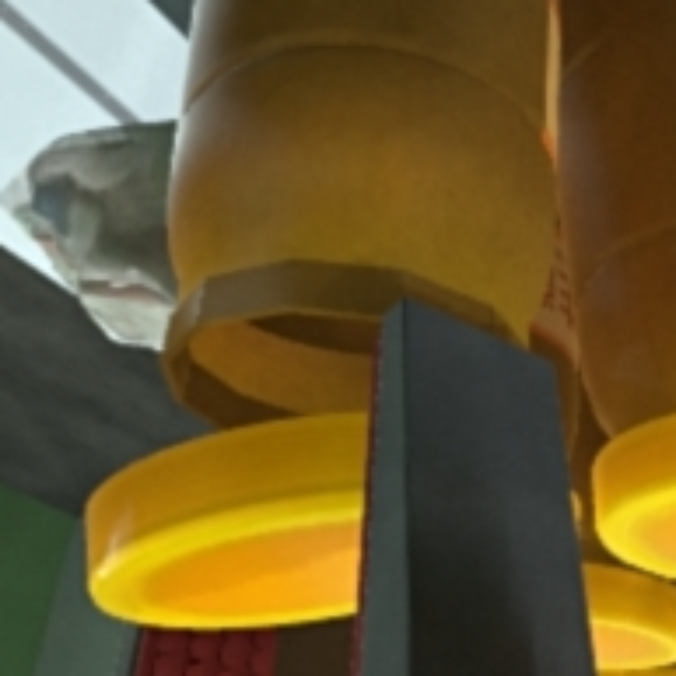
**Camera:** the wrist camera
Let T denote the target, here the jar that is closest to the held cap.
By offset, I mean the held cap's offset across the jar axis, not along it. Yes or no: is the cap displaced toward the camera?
No

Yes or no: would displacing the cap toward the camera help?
Yes

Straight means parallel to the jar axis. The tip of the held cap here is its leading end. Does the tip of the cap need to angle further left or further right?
Further right

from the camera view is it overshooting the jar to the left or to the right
to the left

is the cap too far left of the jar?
yes

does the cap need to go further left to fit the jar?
no
